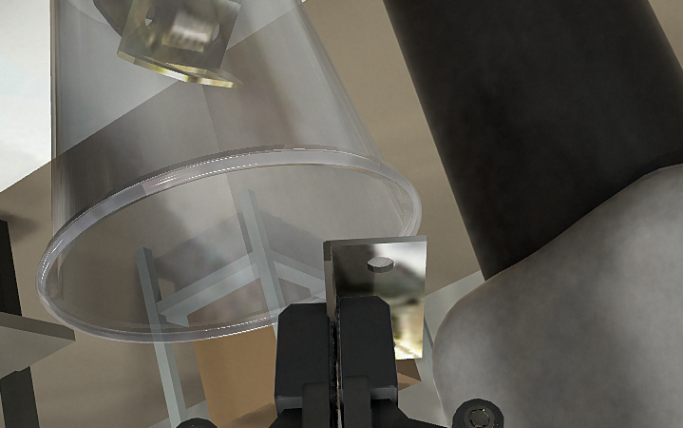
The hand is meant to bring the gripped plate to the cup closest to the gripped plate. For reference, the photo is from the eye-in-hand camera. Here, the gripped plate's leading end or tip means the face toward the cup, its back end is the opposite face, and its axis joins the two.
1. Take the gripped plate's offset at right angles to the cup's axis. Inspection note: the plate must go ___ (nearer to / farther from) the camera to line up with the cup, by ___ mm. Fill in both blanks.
Farther from, 3.1 mm
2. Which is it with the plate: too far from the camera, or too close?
Too close to the camera, 3.1 mm.
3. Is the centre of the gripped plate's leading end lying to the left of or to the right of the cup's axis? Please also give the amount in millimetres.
21.9 mm right
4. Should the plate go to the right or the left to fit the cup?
It should go to the left.
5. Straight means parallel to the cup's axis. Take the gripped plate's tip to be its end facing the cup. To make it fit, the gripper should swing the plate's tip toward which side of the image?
Left
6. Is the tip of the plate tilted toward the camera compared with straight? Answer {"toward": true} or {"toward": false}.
{"toward": false}
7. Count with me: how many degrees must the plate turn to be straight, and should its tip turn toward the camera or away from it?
11 degrees, toward the camera.
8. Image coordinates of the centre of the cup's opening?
[241, 265]
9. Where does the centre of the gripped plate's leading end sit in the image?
[377, 302]
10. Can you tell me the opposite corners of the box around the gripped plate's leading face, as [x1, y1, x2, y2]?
[323, 234, 426, 357]
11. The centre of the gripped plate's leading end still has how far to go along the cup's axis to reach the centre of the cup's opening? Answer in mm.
15.6 mm
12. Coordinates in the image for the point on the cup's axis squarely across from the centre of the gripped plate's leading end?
[261, 342]
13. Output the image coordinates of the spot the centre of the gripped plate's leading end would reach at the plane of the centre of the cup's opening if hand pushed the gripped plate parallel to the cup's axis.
[353, 226]
